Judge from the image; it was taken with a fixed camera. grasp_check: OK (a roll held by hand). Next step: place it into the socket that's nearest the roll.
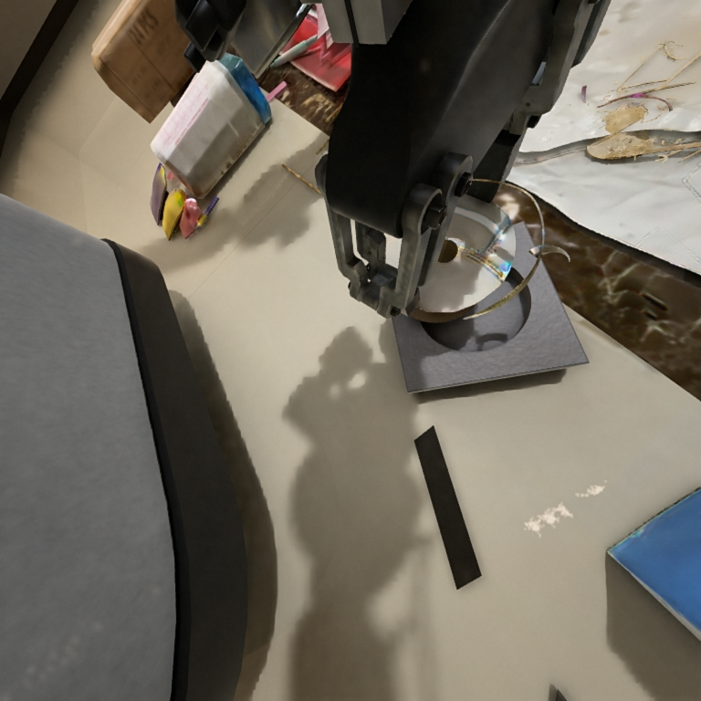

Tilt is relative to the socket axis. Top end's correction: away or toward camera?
away
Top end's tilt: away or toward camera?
toward
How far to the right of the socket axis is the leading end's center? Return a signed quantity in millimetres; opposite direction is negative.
-27.2
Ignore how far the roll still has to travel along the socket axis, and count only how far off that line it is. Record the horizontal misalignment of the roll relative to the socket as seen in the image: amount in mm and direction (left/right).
27.2 mm left
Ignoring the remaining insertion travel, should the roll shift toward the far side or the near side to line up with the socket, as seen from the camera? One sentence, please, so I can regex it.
It should shift toward the near side.
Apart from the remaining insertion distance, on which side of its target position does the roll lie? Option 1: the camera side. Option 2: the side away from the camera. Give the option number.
2
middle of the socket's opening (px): (469, 302)
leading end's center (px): (436, 277)
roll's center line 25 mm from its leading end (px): (441, 263)
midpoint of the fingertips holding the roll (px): (438, 271)
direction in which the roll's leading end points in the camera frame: [0.27, 0.06, 0.96]
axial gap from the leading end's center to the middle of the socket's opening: 8.3 mm
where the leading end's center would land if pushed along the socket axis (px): (436, 281)
